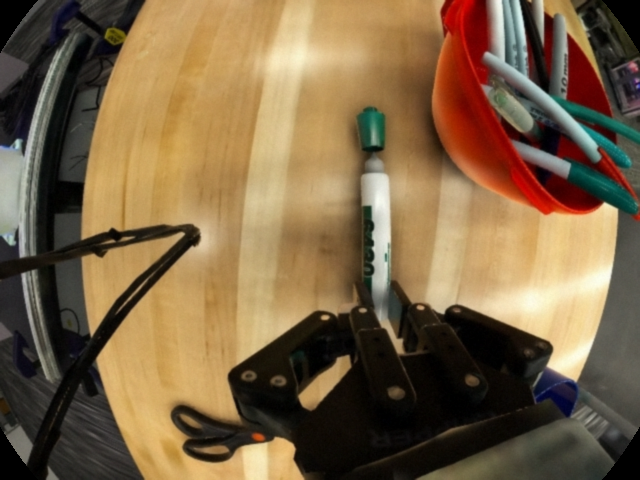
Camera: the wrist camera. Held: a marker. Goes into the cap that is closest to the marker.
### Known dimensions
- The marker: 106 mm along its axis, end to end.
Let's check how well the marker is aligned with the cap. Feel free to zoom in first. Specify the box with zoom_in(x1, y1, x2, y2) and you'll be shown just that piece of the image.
zoom_in(330, 130, 440, 240)
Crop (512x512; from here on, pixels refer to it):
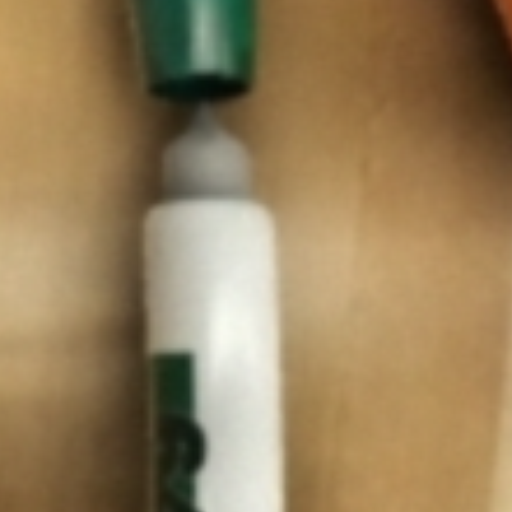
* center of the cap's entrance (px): [199, 89]
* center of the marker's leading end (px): [203, 102]
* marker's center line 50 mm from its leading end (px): [215, 471]
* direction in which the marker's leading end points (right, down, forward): [-0.02, -1.00, -0.07]
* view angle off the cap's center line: 75°
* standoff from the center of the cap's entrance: 1 mm
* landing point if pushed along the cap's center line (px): [203, 93]
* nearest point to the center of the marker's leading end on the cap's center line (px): [199, 98]
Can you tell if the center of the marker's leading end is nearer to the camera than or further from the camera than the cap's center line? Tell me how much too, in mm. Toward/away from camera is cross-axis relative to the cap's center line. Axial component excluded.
Hard to tell from this view: somewhere between 5 mm nearer and 6 mm further. A closer look or another angle would help.
